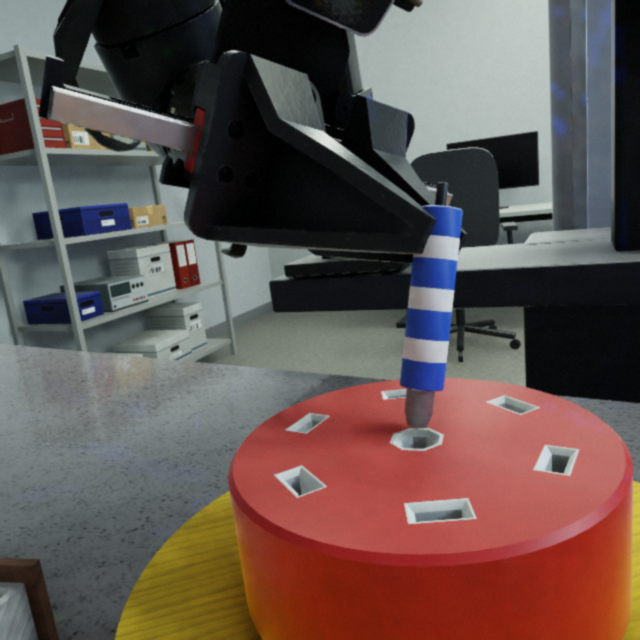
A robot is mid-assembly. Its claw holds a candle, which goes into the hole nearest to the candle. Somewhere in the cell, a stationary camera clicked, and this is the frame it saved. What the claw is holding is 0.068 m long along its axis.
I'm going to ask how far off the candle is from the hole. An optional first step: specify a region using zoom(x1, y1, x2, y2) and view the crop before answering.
zoom(330, 330, 490, 490)
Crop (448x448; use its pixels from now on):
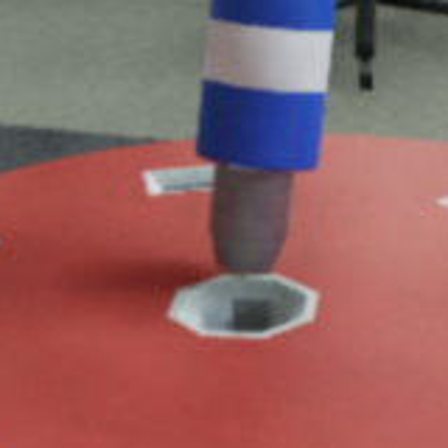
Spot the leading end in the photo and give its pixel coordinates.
(243, 268)
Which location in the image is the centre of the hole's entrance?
(242, 304)
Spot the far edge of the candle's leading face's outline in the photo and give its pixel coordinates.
(242, 261)
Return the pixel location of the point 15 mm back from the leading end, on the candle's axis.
(259, 121)
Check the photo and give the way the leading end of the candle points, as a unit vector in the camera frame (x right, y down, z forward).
[-0.09, 0.99, 0.06]
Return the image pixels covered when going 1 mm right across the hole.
10.3
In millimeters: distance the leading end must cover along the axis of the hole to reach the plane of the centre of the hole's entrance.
1.7 mm
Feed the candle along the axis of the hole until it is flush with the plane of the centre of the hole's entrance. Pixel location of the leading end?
(245, 283)
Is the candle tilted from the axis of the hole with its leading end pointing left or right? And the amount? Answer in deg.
left, 10.3°
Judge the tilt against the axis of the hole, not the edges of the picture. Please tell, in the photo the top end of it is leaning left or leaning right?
right
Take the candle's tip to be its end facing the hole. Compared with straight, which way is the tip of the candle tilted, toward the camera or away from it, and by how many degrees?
Toward the camera, 10.3°
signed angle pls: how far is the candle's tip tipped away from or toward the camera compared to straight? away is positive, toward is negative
-10.3°
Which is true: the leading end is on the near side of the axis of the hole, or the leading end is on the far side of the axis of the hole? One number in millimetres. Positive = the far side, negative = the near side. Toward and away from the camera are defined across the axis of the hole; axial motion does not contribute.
4.9
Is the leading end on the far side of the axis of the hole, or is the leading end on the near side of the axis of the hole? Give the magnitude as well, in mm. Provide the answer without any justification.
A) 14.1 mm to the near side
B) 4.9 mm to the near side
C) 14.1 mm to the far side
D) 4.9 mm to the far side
D
